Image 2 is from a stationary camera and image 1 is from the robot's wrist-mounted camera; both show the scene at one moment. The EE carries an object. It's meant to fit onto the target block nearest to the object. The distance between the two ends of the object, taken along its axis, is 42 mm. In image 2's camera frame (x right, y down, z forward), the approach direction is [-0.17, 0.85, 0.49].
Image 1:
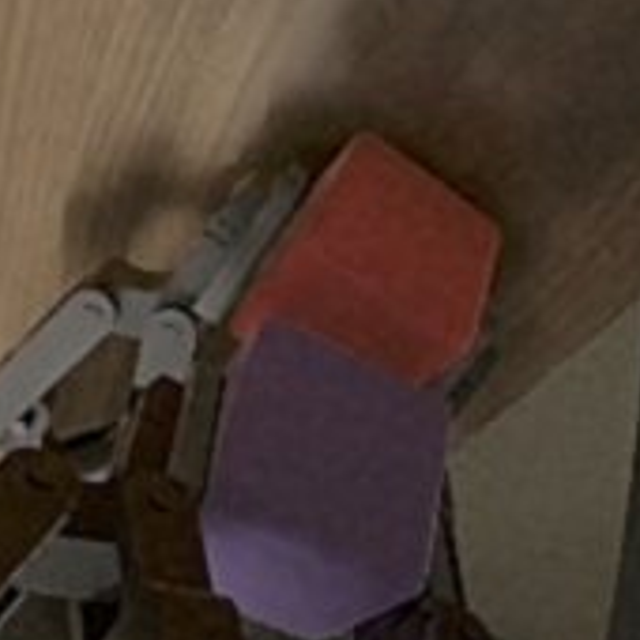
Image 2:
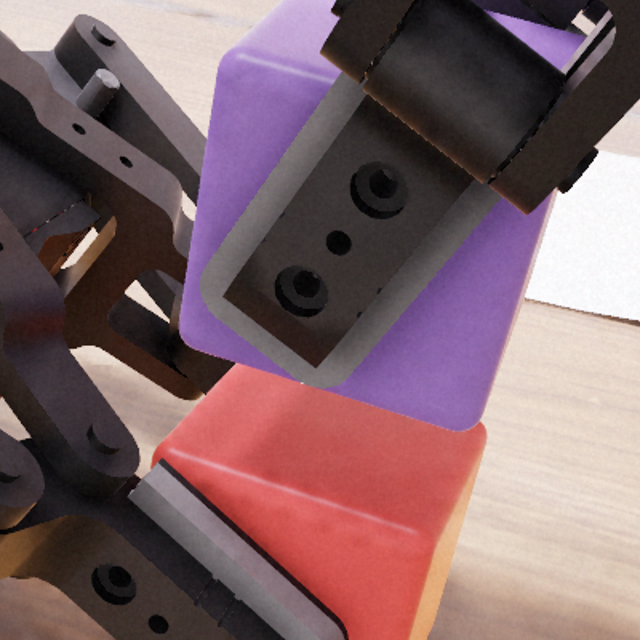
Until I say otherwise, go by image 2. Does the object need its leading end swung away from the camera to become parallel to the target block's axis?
no
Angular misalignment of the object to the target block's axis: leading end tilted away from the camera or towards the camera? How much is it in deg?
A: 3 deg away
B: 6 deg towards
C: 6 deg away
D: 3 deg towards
C
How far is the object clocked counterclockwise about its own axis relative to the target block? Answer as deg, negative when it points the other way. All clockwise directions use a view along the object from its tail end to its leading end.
3
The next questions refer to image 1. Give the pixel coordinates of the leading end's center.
(318, 402)
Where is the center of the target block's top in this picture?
(341, 342)
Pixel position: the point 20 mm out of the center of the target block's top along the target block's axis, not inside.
(313, 413)
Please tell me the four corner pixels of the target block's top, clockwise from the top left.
(309, 240), (471, 352), (367, 426), (225, 335)
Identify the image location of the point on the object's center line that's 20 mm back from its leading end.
(296, 485)
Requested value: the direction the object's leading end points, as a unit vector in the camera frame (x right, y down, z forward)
[0.24, -0.82, 0.51]
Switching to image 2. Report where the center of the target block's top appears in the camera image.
(332, 429)
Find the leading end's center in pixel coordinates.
(357, 325)
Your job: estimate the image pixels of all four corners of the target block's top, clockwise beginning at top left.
(252, 341), (491, 416), (431, 538), (153, 444)
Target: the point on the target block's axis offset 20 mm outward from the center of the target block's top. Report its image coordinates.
(360, 307)
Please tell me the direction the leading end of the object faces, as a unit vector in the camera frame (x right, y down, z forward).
[-0.16, 0.80, 0.58]
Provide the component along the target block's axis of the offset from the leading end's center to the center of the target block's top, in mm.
17.3
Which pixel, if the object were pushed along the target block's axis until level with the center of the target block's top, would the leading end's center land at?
(333, 430)
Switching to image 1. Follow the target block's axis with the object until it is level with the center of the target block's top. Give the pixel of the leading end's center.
(342, 342)
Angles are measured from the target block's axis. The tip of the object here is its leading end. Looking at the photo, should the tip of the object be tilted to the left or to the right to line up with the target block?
To the right.
